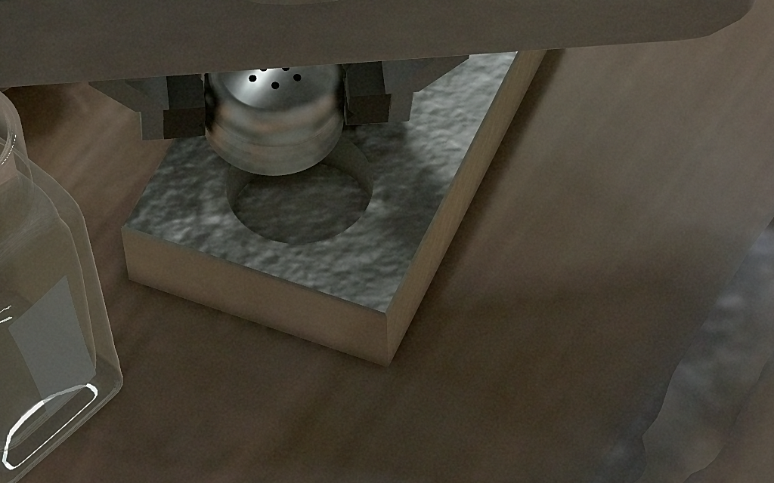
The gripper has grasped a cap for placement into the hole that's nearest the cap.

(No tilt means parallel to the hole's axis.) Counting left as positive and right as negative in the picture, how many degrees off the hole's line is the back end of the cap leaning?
-4°
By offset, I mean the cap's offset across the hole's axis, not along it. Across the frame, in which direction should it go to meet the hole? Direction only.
right
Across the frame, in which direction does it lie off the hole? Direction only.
left
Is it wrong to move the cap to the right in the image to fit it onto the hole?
No
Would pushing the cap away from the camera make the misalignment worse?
Yes
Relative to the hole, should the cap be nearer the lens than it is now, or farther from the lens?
Nearer
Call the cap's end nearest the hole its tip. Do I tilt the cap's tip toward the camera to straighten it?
Yes.
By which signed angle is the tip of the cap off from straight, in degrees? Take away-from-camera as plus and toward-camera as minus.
+3°
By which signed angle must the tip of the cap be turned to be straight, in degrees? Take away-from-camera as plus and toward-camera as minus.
-3°
